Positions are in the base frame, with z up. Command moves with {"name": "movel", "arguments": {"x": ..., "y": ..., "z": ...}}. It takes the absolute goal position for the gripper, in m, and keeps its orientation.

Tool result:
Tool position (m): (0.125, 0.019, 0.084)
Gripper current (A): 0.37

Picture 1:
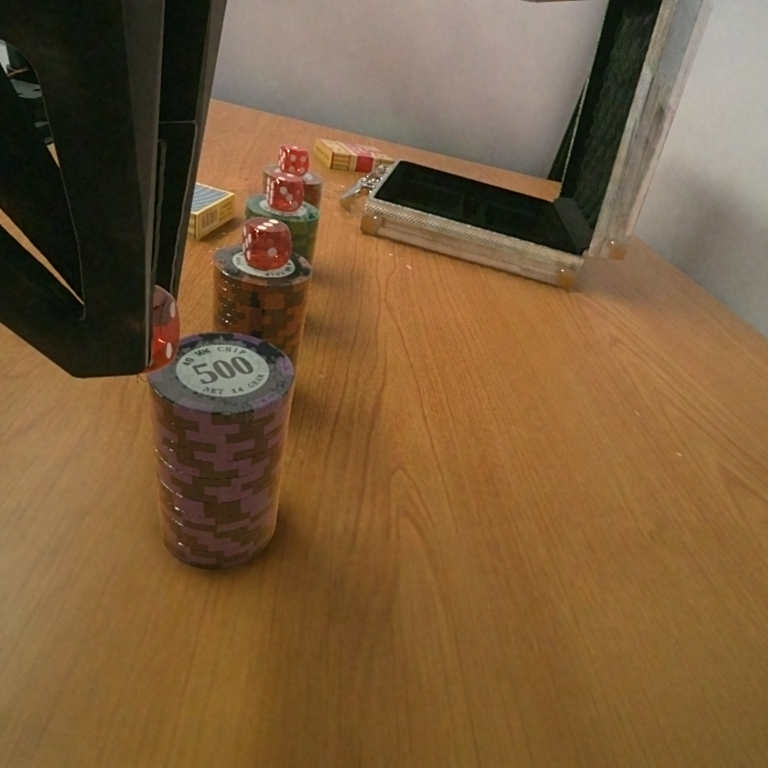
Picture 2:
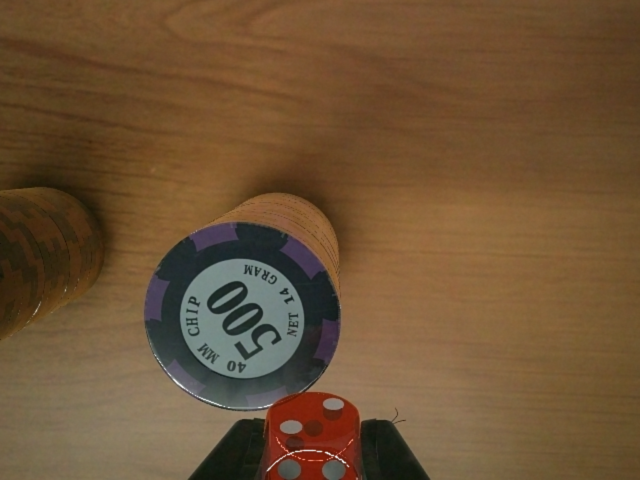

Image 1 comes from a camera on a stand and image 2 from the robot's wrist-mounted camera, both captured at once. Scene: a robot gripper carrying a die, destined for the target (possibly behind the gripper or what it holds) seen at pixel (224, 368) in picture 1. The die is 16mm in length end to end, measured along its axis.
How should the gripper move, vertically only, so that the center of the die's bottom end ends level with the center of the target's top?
{"name": "movel", "arguments": {"x": 0.125, "y": 0.019, "z": 0.072}}
